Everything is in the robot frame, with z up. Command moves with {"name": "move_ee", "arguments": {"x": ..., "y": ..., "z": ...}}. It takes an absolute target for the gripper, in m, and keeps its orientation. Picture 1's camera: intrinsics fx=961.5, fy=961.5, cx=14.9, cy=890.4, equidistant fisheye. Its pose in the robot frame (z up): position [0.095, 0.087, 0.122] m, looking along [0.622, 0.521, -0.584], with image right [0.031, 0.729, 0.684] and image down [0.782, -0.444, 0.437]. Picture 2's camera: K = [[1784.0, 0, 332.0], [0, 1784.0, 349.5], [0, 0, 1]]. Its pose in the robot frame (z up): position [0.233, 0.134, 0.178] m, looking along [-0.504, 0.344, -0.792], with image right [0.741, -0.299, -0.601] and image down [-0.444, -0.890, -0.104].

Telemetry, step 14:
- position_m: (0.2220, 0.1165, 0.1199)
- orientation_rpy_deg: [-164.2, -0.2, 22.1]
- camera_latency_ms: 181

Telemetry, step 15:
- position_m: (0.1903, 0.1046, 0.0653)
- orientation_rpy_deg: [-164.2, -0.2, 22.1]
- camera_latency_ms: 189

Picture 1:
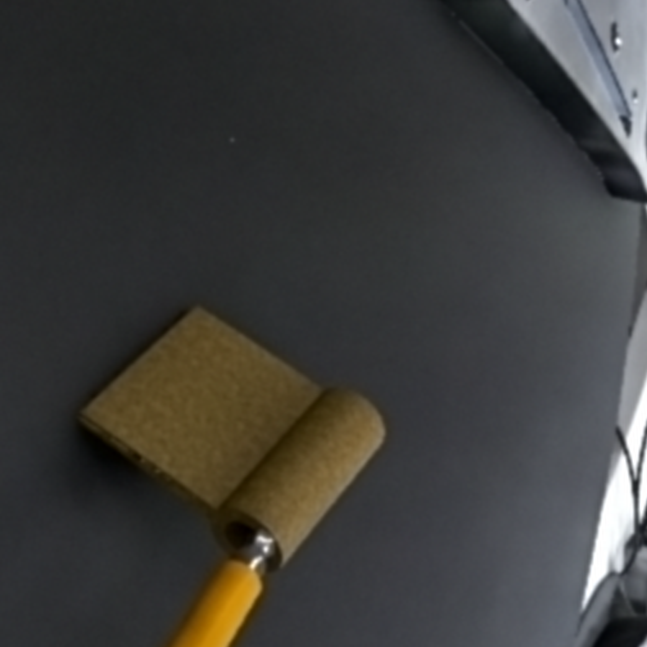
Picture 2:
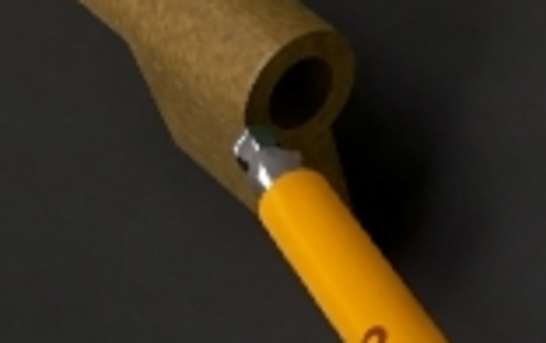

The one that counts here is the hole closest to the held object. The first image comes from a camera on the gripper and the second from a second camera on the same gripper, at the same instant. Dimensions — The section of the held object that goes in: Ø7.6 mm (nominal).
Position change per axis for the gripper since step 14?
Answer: (-0.0317, -0.0119, -0.0546)
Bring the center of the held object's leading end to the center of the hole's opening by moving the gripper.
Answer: {"name": "move_ee", "arguments": {"x": 0.1938, "y": 0.1099, "z": 0.0582}}
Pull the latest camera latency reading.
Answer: 189 ms
